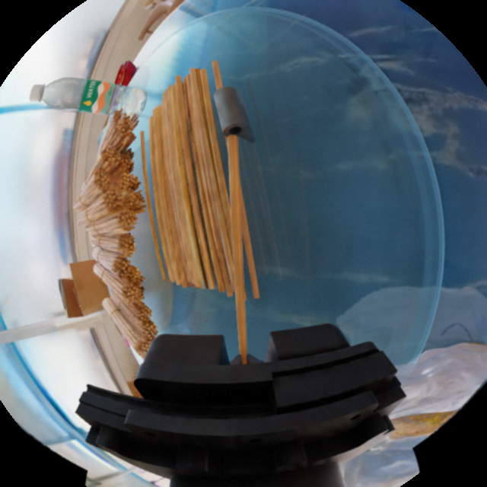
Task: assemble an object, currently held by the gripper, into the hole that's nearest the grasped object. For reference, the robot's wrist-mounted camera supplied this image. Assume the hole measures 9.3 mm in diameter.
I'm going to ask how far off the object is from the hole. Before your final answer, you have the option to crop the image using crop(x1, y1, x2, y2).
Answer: crop(180, 90, 280, 190)
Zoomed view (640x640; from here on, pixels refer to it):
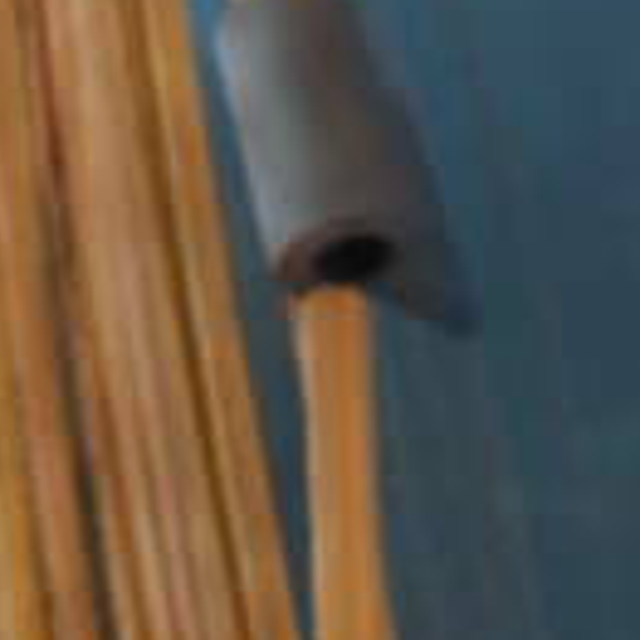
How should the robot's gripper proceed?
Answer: Swing the object's rear end 11 deg right and 5 deg to the near side, pivoting on its leading end. Move the object 3.0 mm right and 2.0 mm to the near side. Then push it straight in.
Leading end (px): (335, 299)
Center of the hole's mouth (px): (353, 259)
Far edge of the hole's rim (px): (358, 280)
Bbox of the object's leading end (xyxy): [304, 285, 367, 312]
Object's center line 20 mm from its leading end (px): (342, 459)
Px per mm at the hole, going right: 9.0
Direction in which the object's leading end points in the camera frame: [-0.05, -1.00, -0.08]
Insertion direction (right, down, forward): [-0.23, -0.97, 0.03]
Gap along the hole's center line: 3.4 mm
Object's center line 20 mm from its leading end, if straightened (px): (375, 448)
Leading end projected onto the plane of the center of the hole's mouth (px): (329, 275)
